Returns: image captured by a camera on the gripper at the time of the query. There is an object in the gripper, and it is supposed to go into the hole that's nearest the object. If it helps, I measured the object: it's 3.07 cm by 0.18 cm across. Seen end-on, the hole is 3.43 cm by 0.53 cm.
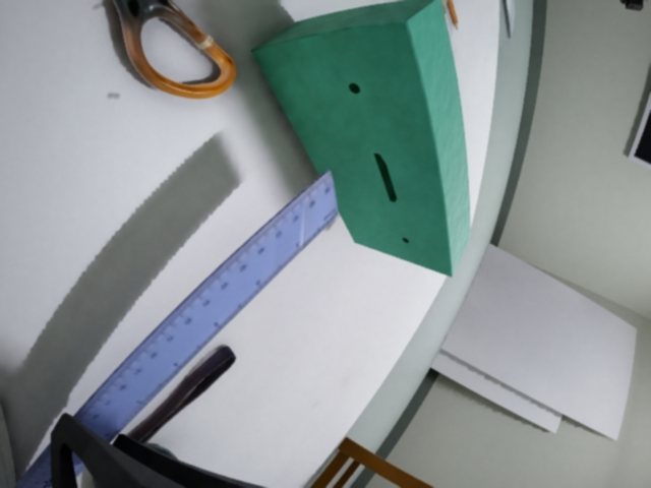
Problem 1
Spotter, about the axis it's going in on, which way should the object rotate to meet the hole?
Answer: Counterclockwise
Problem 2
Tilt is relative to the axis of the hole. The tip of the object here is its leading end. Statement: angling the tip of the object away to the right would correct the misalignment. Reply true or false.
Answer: false
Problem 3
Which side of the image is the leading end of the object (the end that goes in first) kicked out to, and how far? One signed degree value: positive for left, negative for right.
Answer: -9°
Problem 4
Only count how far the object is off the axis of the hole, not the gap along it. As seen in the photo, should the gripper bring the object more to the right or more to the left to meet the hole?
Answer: It should bring it more to the right.
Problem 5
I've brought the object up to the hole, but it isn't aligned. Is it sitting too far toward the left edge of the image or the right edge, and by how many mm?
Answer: The left edge, 16.7 mm
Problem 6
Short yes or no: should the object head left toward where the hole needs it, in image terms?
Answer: No
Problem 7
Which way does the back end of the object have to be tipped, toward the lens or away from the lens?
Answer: Away from the lens
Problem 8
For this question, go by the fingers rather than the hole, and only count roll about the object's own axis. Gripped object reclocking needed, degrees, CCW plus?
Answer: +7°
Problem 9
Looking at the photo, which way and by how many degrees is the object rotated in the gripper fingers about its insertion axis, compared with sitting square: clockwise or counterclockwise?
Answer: clockwise, 7°
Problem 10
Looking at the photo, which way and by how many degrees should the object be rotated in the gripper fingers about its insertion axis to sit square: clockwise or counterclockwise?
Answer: counterclockwise, 7°
